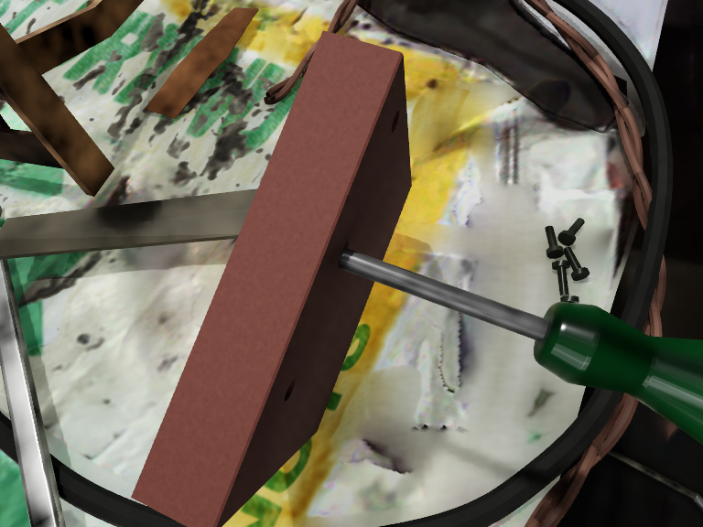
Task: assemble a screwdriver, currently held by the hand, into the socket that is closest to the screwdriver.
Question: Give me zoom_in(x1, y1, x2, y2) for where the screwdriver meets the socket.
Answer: zoom_in(320, 210, 490, 380)
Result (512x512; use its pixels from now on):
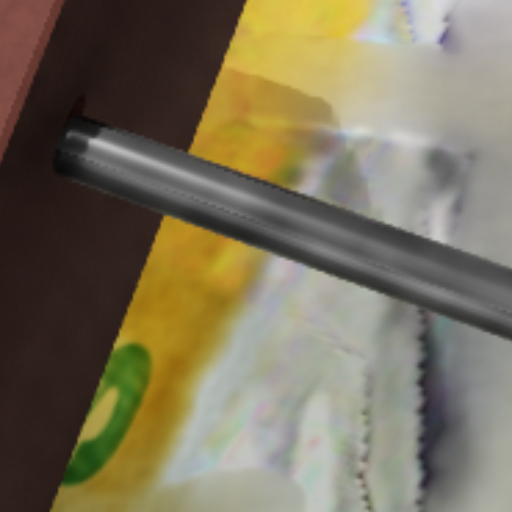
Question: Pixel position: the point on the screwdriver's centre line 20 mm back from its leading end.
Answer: (301, 228)
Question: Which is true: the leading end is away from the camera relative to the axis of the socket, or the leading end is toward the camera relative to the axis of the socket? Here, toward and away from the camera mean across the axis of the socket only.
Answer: toward
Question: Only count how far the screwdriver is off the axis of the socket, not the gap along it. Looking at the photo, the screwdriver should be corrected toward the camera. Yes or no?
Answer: No
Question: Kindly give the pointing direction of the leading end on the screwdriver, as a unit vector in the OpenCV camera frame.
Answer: [-0.92, -0.33, 0.19]
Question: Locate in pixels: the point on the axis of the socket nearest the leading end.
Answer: (86, 133)
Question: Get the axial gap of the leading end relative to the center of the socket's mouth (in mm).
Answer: 1.4
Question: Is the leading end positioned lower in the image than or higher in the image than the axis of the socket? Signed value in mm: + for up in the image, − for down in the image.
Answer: -1.4
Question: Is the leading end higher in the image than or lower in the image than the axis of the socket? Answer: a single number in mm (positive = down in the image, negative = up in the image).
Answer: 1.4
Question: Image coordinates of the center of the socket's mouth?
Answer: (71, 127)
